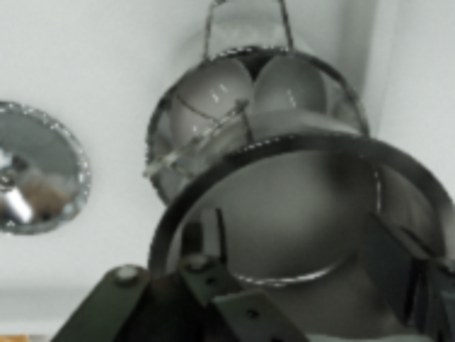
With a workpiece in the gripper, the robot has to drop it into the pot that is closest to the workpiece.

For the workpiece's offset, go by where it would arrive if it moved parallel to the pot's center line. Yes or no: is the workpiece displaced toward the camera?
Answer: No
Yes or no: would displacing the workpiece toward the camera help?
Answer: Yes
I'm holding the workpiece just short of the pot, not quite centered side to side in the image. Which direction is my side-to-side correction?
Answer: Leftward.
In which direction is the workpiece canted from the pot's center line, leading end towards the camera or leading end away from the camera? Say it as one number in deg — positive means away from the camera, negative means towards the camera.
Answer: 4
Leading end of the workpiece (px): [281, 203]
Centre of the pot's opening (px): [258, 156]
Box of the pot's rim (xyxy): [153, 54, 361, 239]
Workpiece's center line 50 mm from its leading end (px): [308, 290]
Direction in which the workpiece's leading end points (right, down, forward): [-0.02, -0.37, 0.93]
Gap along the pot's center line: 13.9 mm
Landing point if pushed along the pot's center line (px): [276, 184]
